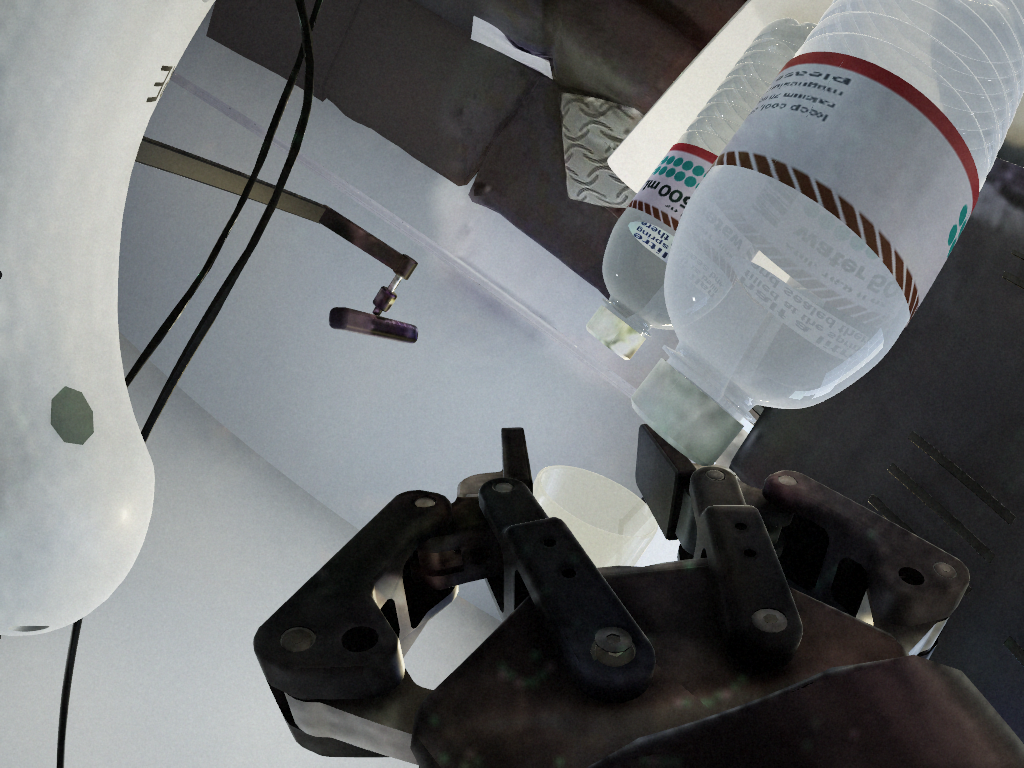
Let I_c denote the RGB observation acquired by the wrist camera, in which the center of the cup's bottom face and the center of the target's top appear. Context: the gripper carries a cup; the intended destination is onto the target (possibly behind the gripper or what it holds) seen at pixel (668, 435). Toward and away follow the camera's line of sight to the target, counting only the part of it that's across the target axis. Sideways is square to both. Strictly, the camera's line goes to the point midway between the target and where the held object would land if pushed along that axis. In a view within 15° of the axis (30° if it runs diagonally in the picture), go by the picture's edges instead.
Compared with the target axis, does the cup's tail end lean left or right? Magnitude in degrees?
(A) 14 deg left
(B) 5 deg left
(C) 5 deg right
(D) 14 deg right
D
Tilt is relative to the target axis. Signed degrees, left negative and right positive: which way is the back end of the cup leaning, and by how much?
+14°
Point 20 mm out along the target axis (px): (619, 493)
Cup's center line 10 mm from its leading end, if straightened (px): (578, 522)
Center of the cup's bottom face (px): (599, 498)
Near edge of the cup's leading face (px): (580, 521)
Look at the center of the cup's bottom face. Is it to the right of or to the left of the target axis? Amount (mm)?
3.3 mm left
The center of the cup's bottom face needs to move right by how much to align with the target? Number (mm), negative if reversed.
3.3
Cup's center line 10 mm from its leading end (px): (585, 526)
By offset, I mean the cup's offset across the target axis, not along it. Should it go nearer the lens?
Yes
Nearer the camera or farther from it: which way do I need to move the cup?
Nearer the camera.
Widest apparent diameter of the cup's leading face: 132 px
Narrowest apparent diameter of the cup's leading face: 52 px
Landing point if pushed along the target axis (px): (663, 422)
